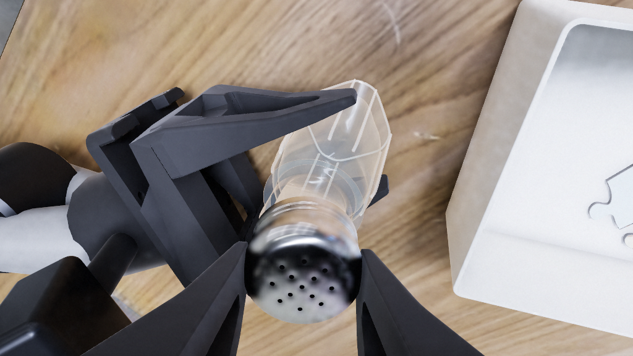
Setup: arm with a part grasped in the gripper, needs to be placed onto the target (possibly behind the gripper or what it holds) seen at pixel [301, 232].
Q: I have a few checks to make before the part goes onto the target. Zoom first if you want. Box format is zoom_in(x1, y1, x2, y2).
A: zoom_in(190, 140, 380, 330)
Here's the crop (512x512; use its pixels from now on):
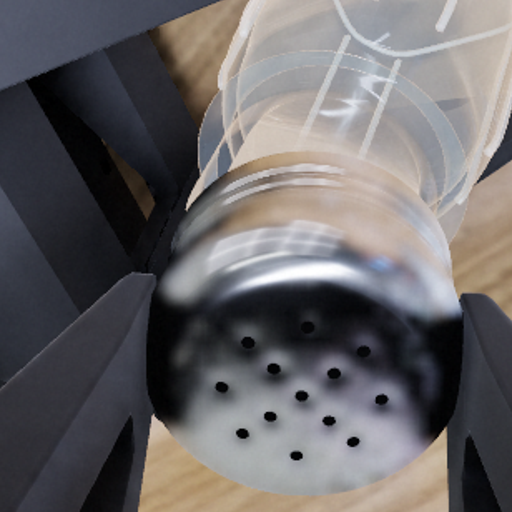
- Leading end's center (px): (310, 276)
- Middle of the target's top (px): (300, 248)
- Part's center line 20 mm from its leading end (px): (302, 388)
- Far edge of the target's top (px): (268, 330)
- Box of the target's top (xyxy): [186, 144, 420, 340]
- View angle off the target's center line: 41 degrees
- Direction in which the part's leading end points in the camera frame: [0.01, -0.41, 0.91]
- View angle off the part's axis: 34 degrees
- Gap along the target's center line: 5.0 mm
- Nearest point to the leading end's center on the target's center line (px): (289, 274)
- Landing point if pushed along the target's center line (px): (320, 250)
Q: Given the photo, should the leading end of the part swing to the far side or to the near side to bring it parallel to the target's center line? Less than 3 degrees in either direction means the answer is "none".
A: Near side
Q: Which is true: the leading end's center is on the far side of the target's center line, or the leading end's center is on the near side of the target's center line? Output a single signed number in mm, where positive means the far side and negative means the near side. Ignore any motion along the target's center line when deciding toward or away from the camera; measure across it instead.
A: -0.9
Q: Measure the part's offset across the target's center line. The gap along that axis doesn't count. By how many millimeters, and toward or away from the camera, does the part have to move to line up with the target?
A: 0.9 mm away from the camera.
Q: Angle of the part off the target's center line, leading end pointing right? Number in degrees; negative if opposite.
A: -10
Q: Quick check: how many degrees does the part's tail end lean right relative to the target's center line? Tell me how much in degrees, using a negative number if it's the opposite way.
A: 10
